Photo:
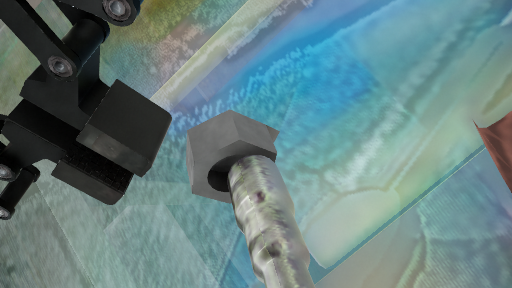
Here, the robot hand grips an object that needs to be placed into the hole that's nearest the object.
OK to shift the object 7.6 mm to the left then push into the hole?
No. Swing the object's back end 18° further from the camera, pivoting on its leading end. Then make that move, and guide it straight in.
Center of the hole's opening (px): [234, 174]
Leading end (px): [253, 177]
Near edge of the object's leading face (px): [246, 155]
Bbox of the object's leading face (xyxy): [227, 154, 279, 199]
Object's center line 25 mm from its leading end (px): [263, 209]
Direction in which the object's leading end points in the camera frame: [-0.17, -0.45, 0.88]
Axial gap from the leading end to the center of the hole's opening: 5.5 mm
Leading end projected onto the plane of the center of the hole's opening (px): [250, 168]
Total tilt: 18°
